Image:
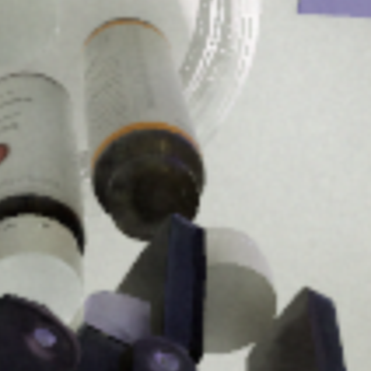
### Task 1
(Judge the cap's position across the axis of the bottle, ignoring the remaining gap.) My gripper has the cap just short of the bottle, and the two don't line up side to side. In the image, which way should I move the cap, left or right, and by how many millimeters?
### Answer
Left, 8.7 mm
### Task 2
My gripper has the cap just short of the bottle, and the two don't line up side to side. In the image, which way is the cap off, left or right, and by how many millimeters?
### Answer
Right, 8.7 mm
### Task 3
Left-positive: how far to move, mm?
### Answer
8.7 mm
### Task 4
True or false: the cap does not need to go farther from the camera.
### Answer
True
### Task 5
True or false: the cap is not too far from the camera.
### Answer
False
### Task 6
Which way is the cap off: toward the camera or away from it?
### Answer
Away from the camera, 8.3 mm.
